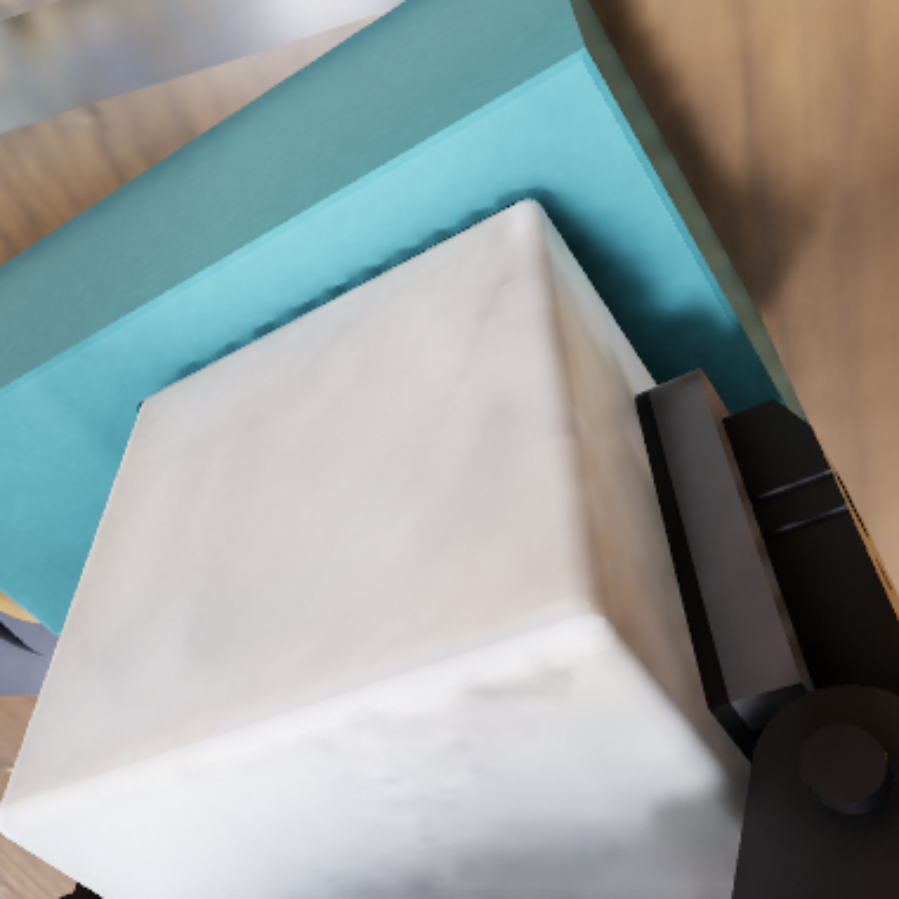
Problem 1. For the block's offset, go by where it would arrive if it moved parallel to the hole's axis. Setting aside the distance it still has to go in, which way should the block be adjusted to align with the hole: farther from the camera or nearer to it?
Farther

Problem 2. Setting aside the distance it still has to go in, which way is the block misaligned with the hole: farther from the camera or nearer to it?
Nearer

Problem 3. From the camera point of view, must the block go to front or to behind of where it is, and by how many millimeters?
To behind, 5.1 mm
